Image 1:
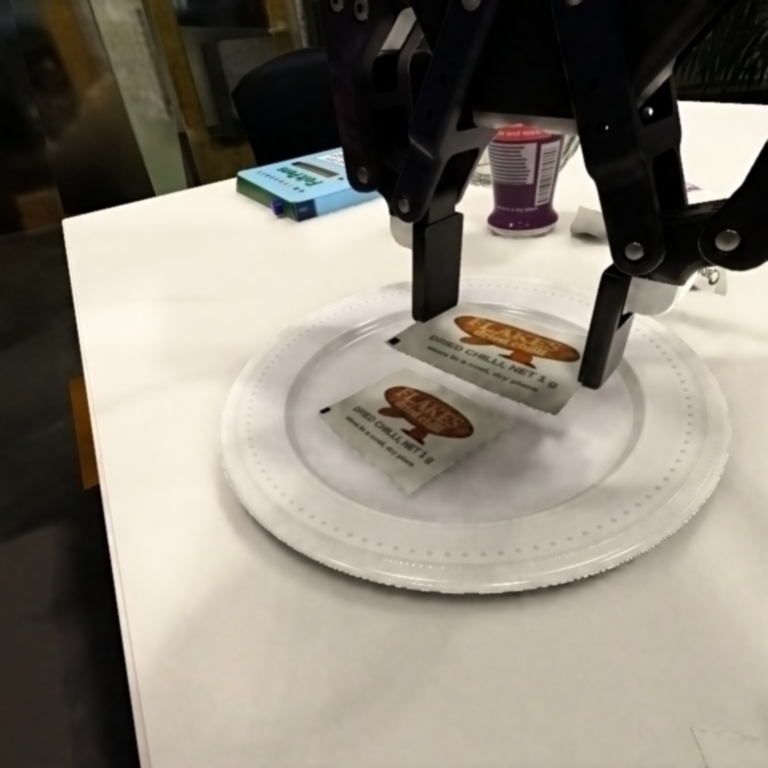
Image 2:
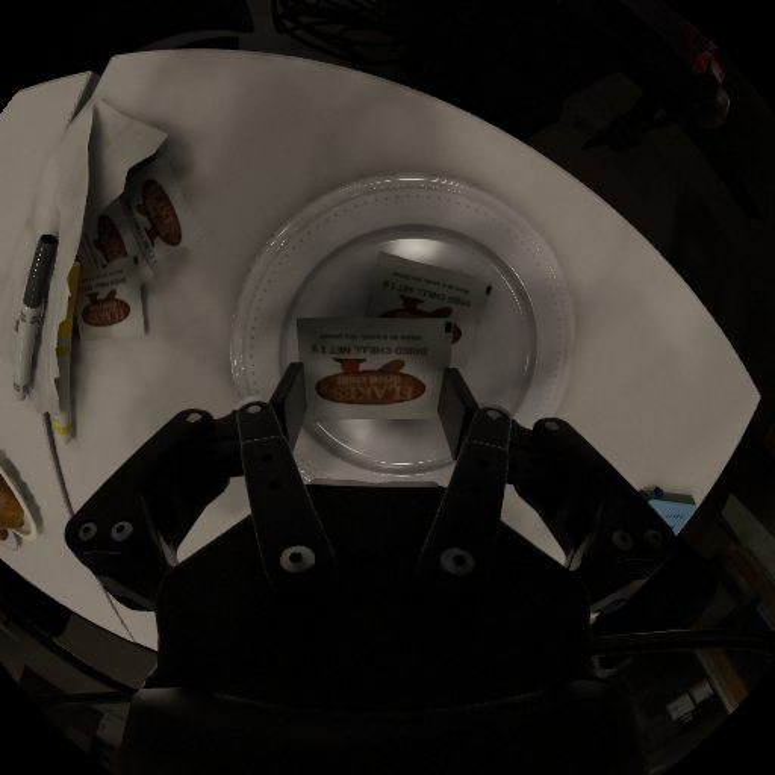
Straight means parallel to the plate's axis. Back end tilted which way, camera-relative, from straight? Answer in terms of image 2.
Away from the camera.

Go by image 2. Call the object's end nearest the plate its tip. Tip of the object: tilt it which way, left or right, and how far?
4° to the left

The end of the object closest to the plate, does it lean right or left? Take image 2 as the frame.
It leans right.

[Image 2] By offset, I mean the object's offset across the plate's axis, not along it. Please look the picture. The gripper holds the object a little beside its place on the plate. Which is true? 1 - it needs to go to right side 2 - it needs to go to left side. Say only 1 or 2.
1

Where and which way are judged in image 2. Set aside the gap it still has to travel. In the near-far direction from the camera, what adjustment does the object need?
Move it farther from the camera.
